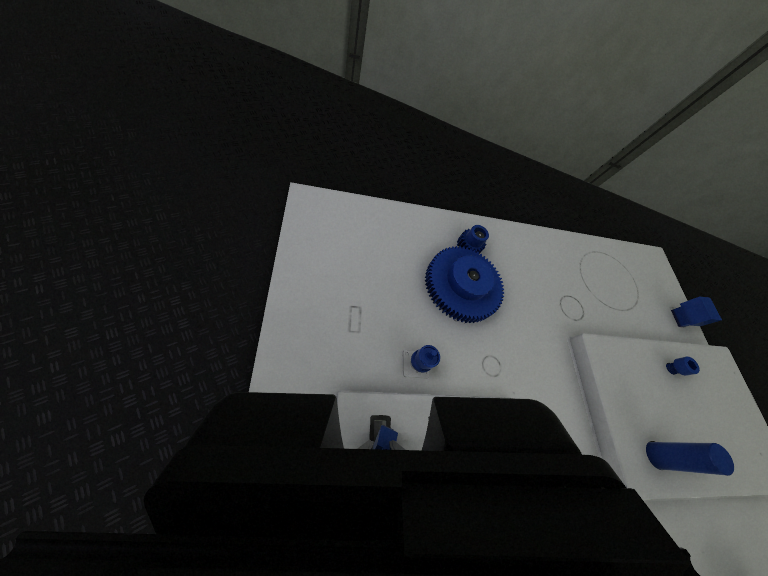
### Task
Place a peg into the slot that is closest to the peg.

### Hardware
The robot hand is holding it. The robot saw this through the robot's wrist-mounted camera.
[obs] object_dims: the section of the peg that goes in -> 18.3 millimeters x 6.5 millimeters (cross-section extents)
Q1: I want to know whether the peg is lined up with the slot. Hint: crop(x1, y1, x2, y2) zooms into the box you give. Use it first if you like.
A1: crop(340, 390, 440, 490)
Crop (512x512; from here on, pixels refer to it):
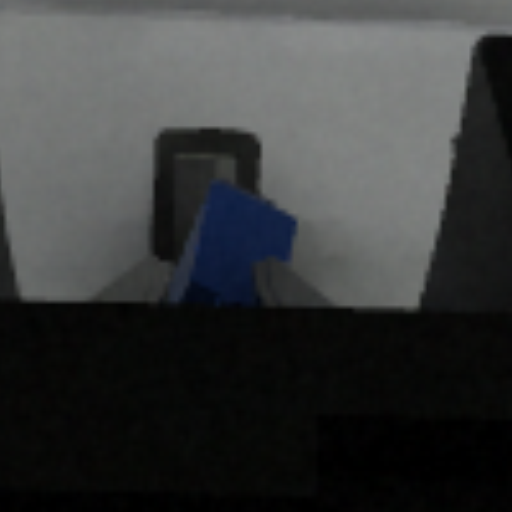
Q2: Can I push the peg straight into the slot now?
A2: Not yet. Tilt the peg's rear end 13° to the right and 14° toward the top of the picture, pivoting on its leading end. Turn it 22° anticlockwise, as seen from its rear end. Shift the peg 2 mm toward the top of the picture. Then slide it straight in.
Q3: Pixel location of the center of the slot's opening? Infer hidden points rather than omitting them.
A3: [206, 250]
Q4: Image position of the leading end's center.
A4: [213, 273]
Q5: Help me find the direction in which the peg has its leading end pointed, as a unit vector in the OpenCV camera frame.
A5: [-0.01, 0.22, 0.98]
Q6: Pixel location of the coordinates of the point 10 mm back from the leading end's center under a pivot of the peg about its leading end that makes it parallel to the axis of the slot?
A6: [235, 275]
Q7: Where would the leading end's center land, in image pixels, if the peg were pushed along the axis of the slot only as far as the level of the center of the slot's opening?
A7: [206, 272]
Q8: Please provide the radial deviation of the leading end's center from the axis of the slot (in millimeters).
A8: 2 mm
